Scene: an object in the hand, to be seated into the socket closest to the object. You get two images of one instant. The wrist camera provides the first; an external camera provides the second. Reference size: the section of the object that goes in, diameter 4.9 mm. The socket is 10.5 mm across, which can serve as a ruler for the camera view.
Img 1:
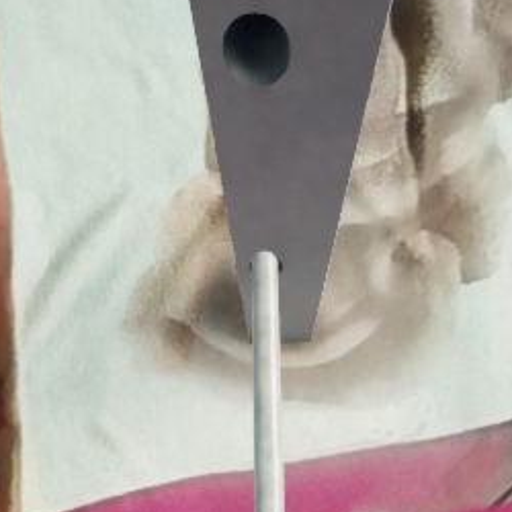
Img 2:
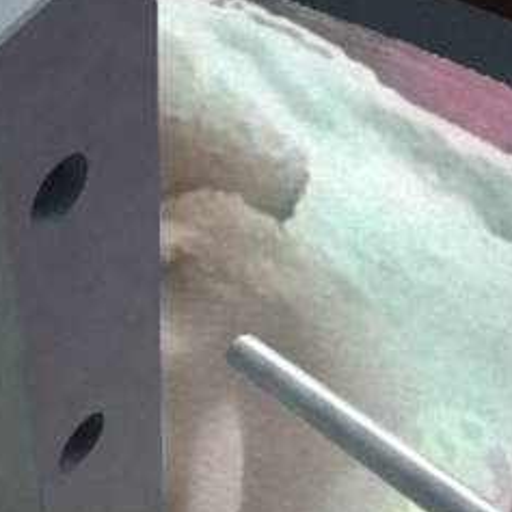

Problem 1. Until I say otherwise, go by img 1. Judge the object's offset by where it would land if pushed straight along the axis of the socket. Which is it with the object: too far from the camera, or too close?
Too far from the camera, 9.2 mm.
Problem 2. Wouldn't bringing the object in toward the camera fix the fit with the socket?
Yes
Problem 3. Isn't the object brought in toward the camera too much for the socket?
No
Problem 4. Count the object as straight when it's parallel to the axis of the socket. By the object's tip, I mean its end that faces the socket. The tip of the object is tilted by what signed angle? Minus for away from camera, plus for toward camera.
+4.6°
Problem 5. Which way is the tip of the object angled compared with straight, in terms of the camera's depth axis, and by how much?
Toward the camera, 4.6°
